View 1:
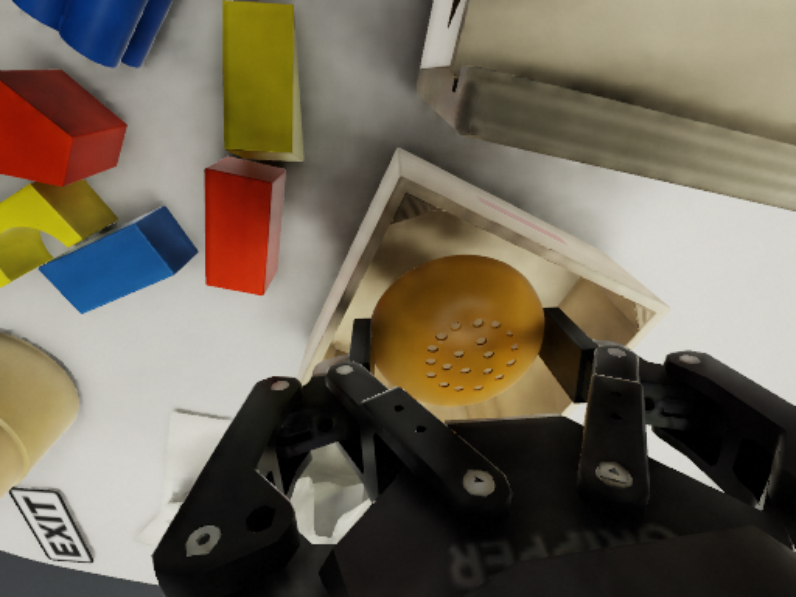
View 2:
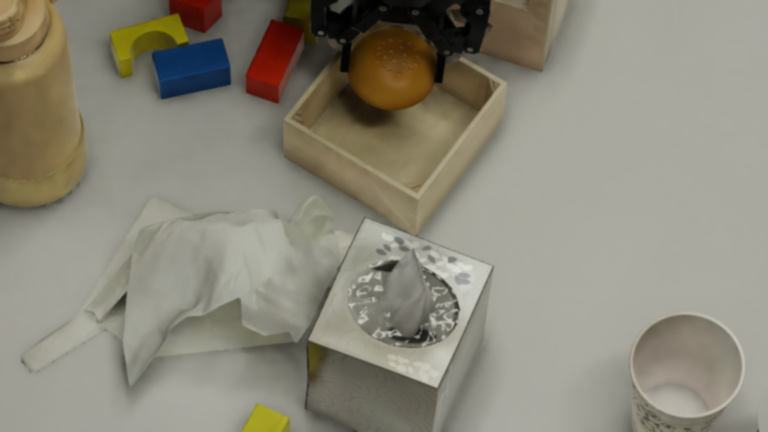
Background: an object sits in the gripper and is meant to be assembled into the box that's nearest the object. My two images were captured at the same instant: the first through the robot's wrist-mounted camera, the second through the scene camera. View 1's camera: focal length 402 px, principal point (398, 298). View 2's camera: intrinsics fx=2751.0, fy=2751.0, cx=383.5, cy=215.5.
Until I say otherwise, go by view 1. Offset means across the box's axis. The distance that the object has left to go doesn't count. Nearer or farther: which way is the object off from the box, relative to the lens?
Nearer
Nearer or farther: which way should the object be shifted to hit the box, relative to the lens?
Farther
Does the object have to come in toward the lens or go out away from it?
out
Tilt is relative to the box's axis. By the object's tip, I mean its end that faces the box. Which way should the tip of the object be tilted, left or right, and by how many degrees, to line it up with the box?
Right, 2 degrees
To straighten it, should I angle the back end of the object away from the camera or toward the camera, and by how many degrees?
Toward the camera, 4 degrees
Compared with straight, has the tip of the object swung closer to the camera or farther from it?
closer
